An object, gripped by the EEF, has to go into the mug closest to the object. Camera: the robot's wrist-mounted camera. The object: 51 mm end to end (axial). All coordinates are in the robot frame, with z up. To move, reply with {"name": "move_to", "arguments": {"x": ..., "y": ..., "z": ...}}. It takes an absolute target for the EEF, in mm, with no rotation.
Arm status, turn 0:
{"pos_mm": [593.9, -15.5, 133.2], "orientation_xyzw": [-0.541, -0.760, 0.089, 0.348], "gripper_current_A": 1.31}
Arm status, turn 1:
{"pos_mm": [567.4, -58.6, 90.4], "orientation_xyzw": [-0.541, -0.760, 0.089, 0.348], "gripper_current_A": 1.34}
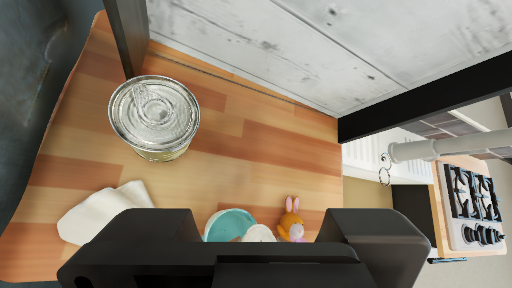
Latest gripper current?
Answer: 1.34 A
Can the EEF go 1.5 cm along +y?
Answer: {"name": "move_to", "arguments": {"x": 567.4, "y": -43.6, "z": 90.4}}
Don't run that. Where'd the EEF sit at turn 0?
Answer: [593.9, -15.5, 133.2]
